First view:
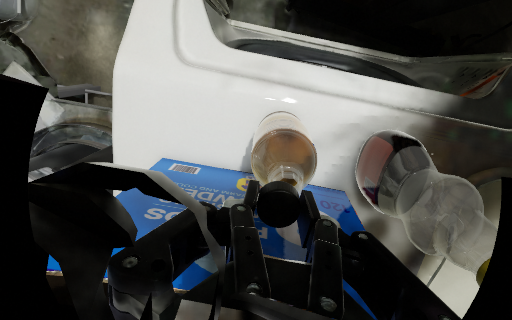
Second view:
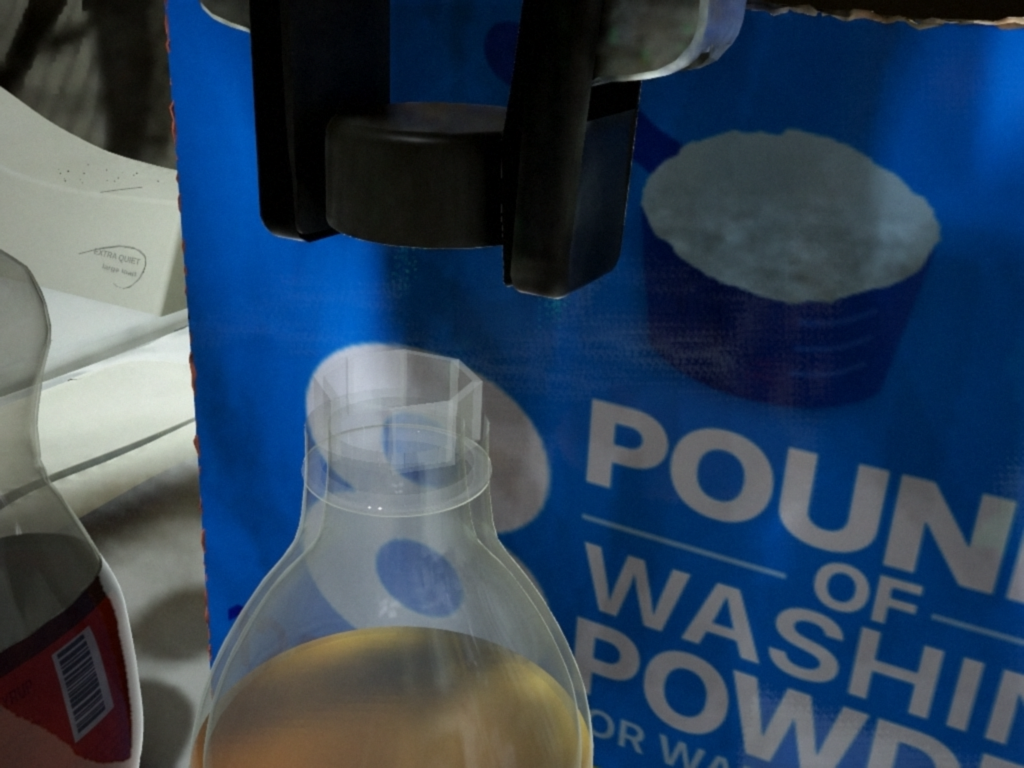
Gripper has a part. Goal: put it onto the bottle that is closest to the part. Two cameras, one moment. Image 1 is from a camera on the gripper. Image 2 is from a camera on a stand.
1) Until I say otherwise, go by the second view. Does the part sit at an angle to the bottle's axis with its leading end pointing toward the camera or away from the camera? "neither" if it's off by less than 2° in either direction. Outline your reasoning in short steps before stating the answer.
If it were straight, the part would be seen about 76° from end-on
It's seen about 76° from end-on
Its tail end leans 76 - 76 = 0°
=> neither
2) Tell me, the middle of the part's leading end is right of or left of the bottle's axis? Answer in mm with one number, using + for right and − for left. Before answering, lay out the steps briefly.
Leading end at (441, 219), bottle at (398, 377)
Gap along the axis ≈ 25.6 mm
Pushed straight on, it lands at (436, 397)
Its miss has a component of 39.2 px right
Scale that way ≈ 6.95 px/mm
Offset = 39.2 / 6.95 = 5.6 mm
=> 5.6
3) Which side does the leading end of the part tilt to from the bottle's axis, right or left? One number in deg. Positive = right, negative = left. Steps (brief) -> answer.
Leading end at (441, 219)
10 mm back along its center line: (441, 142)
If it were straight, that would be at (443, 143)
The difference has a component of 1.9 px left
At about 7.82 px/mm, that's 1.9 / 7.82 = 0.2 mm
Its tail end leans asin(0.2 / 10) = 1° that way, so its leading end points right
=> 1
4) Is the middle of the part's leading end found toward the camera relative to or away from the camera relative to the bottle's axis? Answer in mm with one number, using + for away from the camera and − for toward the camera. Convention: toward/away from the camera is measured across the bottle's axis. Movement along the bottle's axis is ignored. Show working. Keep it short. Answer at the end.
The second view: leading end at (441, 219), bottle at (398, 377)
The first view: leading end at (277, 200), bottle at (287, 190)
Let g be the gap along the axis, d the offset away from the second view's camera, and s the offset to the right in the second view
s ≈ 5.6 mm
In the second view it looks 20.9 mm out along the axis: 0.92 g + 0.38 d - 0.01 s = 20.9
In the first view it looks 6.2 mm out along the axis: 0.44 g + 0.87 d + 0.22 s = 6.2
Solving: g = 25.8 mm, d = -7.3 mm
=> -7.3
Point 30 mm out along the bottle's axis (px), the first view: (289, 209)
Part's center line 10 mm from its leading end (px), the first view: (278, 207)
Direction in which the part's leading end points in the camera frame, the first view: [0.04, -0.33, 0.94]
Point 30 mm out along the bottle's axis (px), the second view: (400, 173)
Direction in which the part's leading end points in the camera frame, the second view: [-0.03, 0.92, 0.38]
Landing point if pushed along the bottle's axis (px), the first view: (277, 184)
